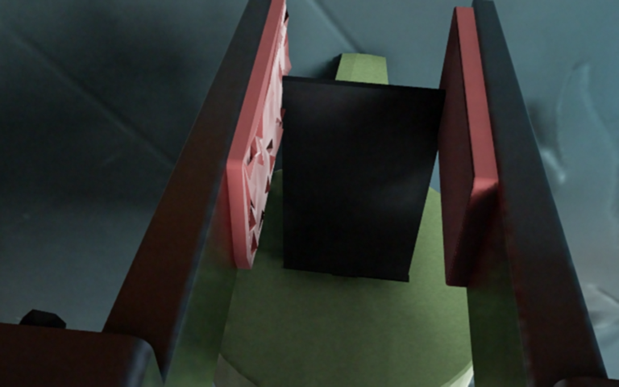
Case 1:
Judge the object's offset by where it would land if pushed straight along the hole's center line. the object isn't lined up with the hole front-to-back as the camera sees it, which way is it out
forward, toward the camera

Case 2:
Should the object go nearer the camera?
No

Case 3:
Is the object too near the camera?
Yes
